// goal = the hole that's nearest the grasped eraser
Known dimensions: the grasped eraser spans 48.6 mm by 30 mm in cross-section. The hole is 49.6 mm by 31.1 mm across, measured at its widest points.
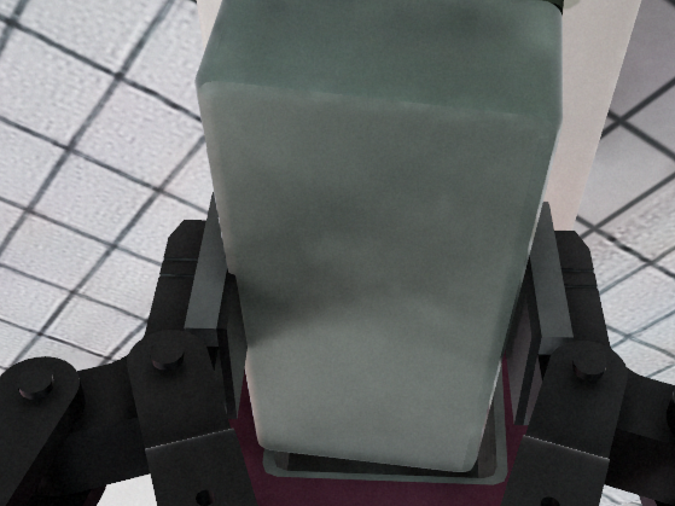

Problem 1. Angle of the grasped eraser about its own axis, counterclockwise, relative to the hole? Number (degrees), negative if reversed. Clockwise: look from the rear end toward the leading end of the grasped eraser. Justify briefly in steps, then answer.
Across its leading end, its midline runs from [271, 393] to [474, 417]
Matched to the hole, that would run from [270, 401] to [475, 409]
So it's rolled about 5° clockwise
Final answer: -5
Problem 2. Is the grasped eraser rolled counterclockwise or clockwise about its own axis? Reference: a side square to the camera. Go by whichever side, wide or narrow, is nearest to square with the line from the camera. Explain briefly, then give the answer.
Across its leading end, its midline runs from [271, 393] to [474, 417]
Square to the camera, that would run from [270, 401] to [475, 409]
So it's rolled about 5° clockwise
Final answer: clockwise
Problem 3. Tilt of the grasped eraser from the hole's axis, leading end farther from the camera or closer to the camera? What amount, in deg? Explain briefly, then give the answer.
If it were straight, the grasped eraser would be seen about 28° from end-on
It's seen about 28° from end-on
Its rear end leans 28 - 28 = 0°
Final answer: 0°
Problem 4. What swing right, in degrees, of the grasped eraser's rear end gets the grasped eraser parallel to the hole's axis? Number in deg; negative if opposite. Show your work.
Leading end at [372, 405]
50 mm back along its center line: [378, 279]
If it were straight, that would be at [378, 279]
The difference has a component of 0.1 px right
At about 5.38 px/mm, that's 0.1 / 5.38 = 0.0 mm
Its rear end leans asin(0.0 / 50) = 0° that way
Final answer: 0
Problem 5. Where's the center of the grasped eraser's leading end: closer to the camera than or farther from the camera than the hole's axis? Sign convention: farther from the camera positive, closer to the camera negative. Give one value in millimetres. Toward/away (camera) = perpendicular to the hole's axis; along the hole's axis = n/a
1.2
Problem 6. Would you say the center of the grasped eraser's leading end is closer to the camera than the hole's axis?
no
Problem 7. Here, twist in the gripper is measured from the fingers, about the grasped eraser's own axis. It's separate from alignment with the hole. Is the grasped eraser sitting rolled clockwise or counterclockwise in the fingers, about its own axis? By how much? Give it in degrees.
clockwise, 6°
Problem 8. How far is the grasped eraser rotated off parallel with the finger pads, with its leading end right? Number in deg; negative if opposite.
0
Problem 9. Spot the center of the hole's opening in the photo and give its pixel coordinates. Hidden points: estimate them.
[387, 411]
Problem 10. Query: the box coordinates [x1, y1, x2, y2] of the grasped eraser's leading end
[259, 339, 479, 476]
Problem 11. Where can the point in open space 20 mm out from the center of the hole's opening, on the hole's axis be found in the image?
[390, 368]
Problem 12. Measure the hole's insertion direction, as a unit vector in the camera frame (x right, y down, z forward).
[-0.04, 0.51, 0.86]
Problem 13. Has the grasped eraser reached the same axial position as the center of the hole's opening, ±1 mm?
yes
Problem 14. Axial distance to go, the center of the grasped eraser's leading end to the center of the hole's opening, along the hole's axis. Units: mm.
0.5 mm
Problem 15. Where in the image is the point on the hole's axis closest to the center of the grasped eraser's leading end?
[387, 410]
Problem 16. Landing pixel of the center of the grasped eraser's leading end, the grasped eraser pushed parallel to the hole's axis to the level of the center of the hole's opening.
[372, 406]
